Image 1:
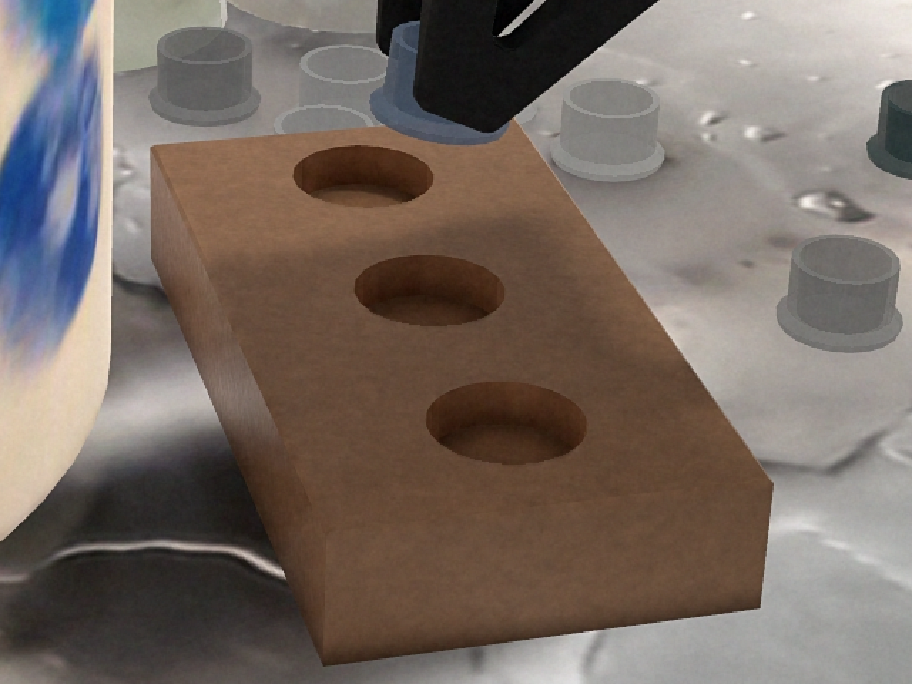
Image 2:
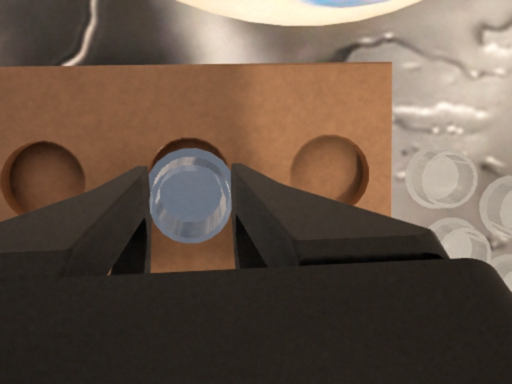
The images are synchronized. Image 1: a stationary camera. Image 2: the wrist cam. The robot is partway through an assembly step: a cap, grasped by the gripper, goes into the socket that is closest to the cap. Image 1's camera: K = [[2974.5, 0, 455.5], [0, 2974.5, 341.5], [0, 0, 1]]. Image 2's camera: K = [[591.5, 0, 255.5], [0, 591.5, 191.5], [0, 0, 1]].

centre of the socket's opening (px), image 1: (429, 289)
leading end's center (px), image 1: (438, 118)
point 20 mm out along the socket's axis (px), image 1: (434, 180)
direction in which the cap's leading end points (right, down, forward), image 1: [-0.17, 0.89, 0.42]
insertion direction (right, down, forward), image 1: [-0.04, 0.87, 0.49]
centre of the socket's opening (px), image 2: (188, 178)
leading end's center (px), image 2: (190, 191)
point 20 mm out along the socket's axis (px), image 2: (186, 184)
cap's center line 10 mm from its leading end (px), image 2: (190, 201)
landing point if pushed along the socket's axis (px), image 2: (194, 180)
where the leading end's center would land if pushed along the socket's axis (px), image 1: (431, 284)
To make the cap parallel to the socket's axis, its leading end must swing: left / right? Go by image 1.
right
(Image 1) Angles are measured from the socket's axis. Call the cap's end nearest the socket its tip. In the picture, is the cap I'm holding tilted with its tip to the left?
Yes
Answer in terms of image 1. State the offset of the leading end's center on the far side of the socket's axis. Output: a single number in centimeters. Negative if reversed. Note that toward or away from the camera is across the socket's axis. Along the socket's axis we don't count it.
+0.17
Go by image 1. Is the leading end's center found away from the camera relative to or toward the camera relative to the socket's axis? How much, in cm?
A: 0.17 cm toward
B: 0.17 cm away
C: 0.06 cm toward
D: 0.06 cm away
B
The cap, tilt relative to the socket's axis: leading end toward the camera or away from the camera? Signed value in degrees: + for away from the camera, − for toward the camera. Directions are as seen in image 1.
-3.8
